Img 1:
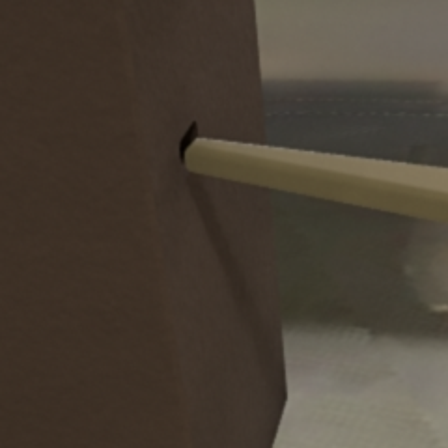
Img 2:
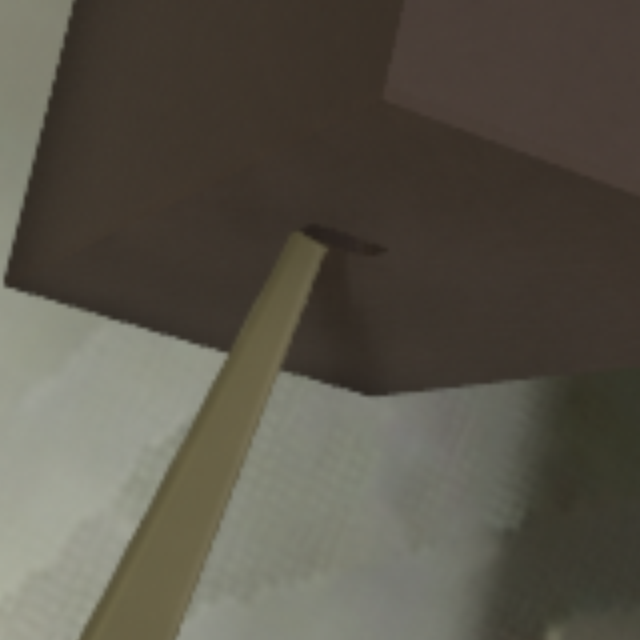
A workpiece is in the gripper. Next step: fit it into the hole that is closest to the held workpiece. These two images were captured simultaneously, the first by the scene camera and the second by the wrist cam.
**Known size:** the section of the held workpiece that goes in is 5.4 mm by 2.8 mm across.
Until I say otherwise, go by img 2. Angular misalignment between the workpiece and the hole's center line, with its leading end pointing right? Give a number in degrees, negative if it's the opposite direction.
+11
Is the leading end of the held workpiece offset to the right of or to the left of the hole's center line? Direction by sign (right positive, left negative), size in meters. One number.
-0.0022
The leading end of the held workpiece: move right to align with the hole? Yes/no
Yes
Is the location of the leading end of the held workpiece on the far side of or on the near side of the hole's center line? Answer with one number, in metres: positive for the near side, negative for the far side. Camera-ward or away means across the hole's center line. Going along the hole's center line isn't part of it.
+0.0017
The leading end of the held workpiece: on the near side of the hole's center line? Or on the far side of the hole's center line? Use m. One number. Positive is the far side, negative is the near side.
-0.0017
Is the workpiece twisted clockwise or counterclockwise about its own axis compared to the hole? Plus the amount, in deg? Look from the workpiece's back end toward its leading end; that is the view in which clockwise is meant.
Counterclockwise, 5 degrees
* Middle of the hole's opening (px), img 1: [189, 149]
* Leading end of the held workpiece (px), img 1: [190, 154]
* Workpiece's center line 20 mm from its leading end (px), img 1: [405, 188]
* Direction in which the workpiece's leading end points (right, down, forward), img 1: [-0.93, -0.21, 0.30]
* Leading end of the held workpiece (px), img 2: [309, 240]
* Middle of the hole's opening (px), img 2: [341, 240]
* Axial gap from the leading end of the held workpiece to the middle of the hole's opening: 0.0009 m
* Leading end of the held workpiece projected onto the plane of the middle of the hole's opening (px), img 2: [312, 227]
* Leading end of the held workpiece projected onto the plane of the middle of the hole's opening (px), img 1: [181, 154]
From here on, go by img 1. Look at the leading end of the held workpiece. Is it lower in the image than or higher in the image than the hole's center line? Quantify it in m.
Lower, 0.0005 m
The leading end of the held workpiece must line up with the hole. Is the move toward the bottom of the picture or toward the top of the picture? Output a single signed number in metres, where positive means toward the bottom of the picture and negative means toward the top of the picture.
-0.0005
